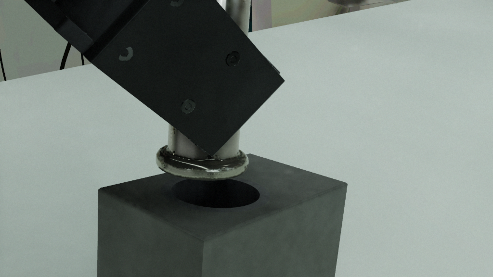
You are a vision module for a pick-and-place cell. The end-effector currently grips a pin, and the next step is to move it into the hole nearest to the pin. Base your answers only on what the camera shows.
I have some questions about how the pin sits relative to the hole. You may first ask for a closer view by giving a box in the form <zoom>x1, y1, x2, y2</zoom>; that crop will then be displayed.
<zoom>70, 67, 280, 277</zoom>
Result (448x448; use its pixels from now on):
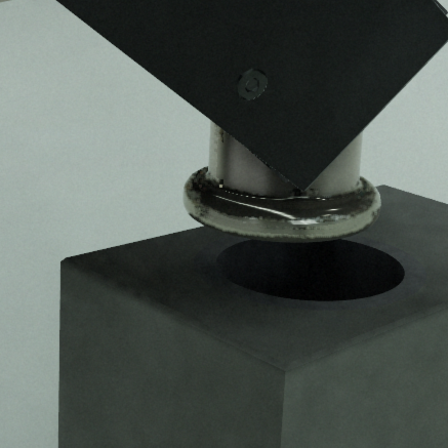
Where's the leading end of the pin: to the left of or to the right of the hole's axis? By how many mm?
4 mm left
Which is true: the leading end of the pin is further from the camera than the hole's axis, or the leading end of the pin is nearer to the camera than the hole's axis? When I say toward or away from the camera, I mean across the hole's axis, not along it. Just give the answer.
Nearer
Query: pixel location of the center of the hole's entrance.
(310, 265)
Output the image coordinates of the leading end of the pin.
(281, 214)
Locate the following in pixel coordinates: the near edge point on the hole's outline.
(310, 300)
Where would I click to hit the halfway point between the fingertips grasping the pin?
(337, 69)
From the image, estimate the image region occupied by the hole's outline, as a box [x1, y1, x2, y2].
[215, 235, 404, 300]
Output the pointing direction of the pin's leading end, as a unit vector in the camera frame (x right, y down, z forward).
[-0.08, 0.97, 0.23]
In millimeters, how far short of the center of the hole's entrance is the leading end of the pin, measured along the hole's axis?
10 mm
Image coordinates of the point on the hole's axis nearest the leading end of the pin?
(315, 197)
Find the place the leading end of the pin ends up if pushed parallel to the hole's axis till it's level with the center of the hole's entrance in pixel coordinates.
(276, 286)
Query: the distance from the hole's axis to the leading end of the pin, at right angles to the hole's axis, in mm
10
